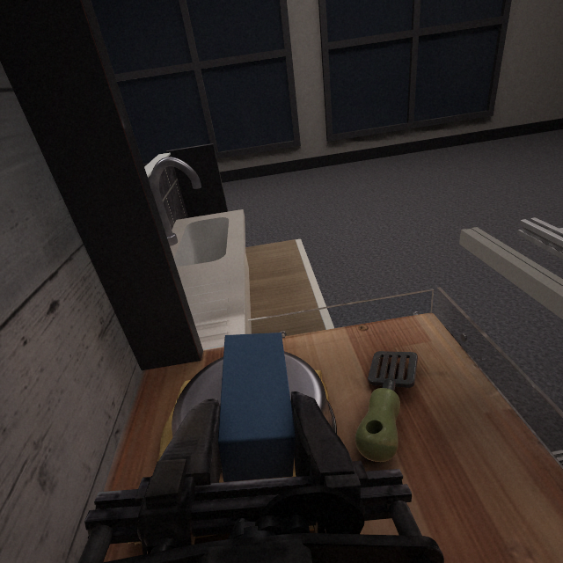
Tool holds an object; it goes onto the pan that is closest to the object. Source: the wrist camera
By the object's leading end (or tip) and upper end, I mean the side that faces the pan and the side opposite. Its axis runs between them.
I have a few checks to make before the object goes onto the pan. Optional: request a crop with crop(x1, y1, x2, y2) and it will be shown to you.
crop(50, 233, 380, 563)
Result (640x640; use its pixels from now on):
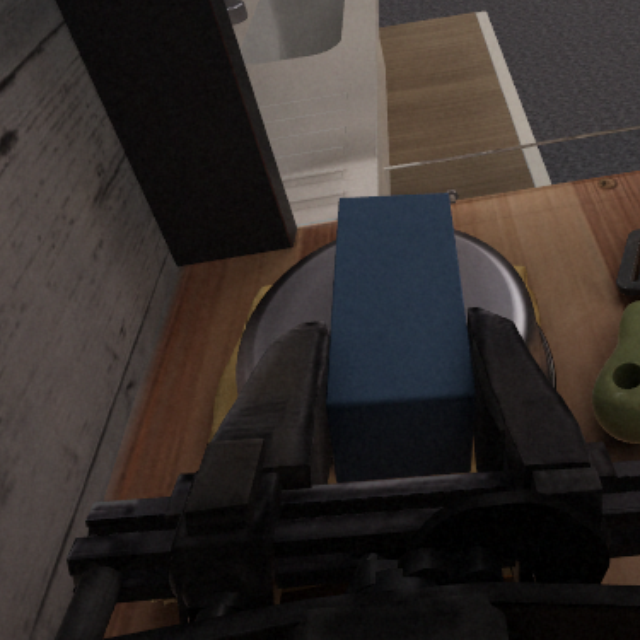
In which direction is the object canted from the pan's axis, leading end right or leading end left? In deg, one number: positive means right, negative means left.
-7.6
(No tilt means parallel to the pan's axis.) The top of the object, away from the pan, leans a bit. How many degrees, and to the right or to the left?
7.6° to the right
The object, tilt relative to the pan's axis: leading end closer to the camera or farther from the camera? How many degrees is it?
Farther, 4.5°
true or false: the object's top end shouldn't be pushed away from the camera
false
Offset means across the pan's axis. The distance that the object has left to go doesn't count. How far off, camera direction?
26.2 mm too close to the camera.
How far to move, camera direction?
26.2 mm away from the camera.
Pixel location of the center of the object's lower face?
[400, 359]
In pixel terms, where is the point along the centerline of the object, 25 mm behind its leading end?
[397, 294]
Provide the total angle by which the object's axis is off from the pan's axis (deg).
8.8°
